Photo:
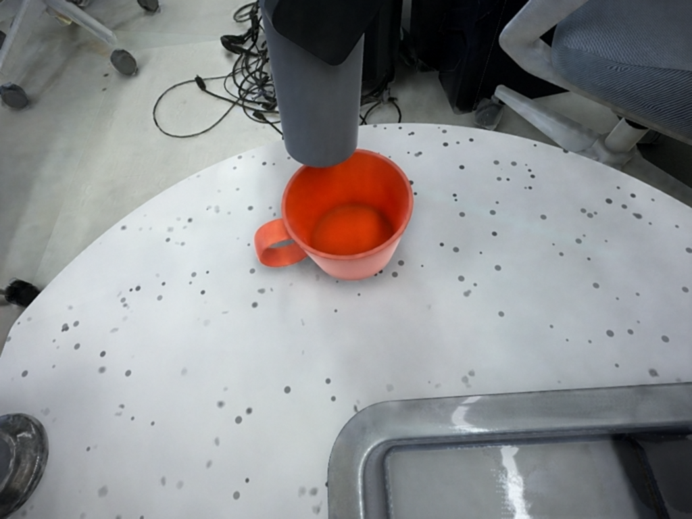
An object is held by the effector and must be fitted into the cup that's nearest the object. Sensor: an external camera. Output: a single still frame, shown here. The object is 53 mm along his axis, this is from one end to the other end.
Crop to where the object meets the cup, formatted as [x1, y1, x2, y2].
[160, 20, 490, 350]
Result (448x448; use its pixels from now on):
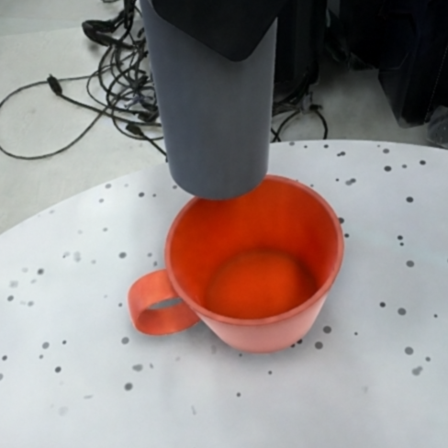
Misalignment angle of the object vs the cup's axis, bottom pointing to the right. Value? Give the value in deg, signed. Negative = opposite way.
-7.0
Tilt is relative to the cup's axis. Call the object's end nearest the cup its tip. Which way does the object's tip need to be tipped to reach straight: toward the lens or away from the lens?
Away from the lens, by 3.9°.
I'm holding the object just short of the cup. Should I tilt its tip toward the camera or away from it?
Away from the camera.
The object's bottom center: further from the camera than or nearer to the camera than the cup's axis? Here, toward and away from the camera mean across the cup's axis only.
further
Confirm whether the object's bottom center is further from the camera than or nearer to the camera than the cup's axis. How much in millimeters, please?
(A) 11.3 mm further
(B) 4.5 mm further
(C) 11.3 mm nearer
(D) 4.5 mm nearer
A
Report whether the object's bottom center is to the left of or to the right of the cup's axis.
left
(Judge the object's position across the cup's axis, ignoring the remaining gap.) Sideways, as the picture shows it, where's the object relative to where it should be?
Too far left
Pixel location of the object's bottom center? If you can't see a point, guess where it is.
(219, 168)
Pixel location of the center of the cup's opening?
(252, 242)
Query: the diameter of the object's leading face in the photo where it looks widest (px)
96
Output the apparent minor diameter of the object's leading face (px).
67
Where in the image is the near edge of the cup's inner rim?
(267, 317)
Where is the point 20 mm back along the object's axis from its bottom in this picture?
(215, 104)
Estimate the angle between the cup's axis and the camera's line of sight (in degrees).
35.3
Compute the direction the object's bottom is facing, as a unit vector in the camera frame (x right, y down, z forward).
[-0.02, 0.50, 0.87]
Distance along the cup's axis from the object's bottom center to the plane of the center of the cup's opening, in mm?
22.4 mm
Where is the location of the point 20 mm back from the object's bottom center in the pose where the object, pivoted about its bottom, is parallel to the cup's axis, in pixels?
(206, 109)
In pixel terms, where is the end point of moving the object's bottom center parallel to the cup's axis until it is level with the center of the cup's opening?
(230, 218)
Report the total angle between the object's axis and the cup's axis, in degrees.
8.0
